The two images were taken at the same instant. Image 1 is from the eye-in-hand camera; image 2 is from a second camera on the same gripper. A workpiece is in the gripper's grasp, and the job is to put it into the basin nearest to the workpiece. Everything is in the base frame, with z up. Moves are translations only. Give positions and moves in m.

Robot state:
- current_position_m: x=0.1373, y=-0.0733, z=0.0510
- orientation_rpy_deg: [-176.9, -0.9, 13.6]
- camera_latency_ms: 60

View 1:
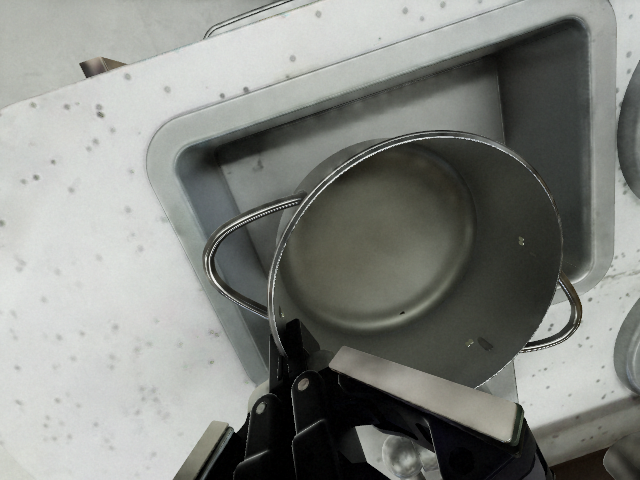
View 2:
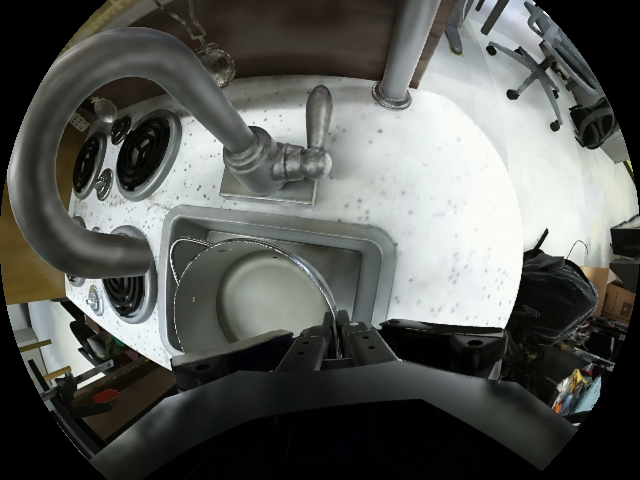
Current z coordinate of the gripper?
0.0510 m

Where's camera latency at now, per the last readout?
60 ms

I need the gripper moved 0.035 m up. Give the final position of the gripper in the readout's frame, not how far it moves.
x=0.1373, y=-0.0733, z=0.0860
